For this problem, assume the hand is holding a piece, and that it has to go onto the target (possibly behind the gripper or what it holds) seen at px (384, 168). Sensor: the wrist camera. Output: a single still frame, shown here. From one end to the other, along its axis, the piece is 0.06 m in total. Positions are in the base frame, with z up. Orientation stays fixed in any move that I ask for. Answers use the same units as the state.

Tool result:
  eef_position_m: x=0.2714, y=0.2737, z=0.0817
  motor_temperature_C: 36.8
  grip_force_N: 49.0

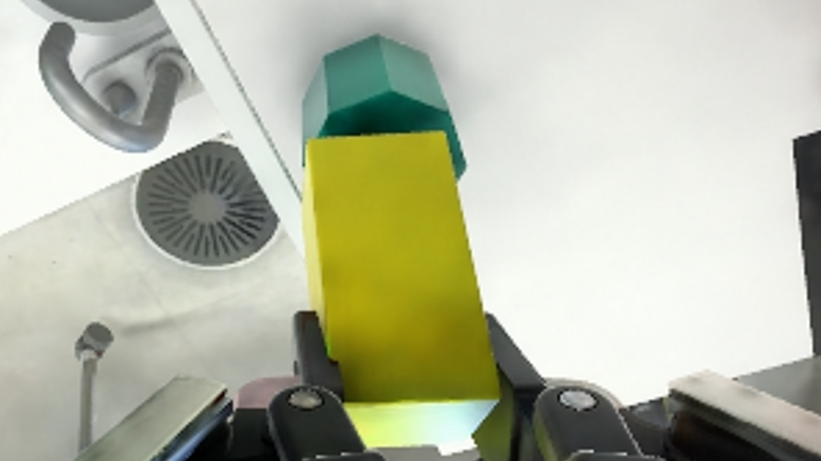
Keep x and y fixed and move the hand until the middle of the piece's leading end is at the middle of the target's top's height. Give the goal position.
x=0.2714, y=0.2737, z=0.0705
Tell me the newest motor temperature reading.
36.8 C
